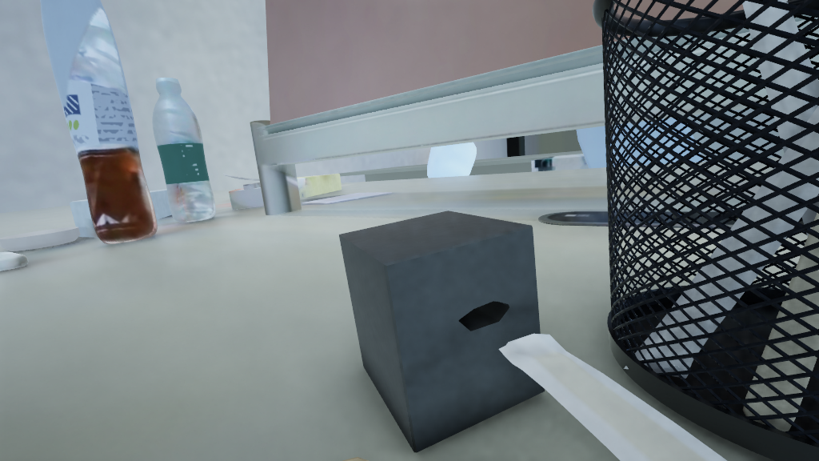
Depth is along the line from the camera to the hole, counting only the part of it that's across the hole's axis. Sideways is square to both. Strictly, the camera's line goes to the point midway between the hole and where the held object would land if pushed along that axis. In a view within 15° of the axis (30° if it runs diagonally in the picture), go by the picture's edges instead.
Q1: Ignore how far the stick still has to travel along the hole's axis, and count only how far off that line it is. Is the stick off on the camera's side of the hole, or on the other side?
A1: the camera's side

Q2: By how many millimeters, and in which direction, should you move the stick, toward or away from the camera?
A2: 2 mm away from the camera

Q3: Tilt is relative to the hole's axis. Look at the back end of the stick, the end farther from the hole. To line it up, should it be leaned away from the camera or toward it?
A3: Away

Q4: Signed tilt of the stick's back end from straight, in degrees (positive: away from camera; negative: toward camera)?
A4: -6.4°

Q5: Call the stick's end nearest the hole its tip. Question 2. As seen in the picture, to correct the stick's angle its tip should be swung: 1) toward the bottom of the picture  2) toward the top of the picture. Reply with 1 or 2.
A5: 1

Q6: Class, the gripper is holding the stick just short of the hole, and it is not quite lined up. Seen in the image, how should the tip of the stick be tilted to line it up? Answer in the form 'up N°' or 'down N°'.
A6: down 5.7°

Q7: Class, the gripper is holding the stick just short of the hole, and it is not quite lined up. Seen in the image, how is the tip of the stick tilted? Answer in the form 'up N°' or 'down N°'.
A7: up 5.7°
